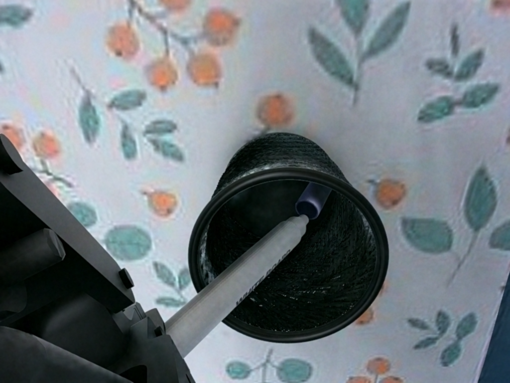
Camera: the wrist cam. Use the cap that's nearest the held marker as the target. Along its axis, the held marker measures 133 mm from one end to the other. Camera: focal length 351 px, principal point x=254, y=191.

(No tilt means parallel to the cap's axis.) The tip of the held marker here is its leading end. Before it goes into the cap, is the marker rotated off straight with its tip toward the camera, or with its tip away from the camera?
It's rotated with its tip away from the camera.
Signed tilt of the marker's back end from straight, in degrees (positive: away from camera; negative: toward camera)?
-13°
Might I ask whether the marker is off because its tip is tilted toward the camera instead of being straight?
No
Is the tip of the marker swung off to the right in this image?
Yes.
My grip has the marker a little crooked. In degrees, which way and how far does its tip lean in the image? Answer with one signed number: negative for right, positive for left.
-10°
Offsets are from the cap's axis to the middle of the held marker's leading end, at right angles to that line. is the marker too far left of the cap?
no
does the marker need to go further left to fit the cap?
yes
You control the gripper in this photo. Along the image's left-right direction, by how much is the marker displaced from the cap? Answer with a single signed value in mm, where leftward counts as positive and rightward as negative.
-2 mm
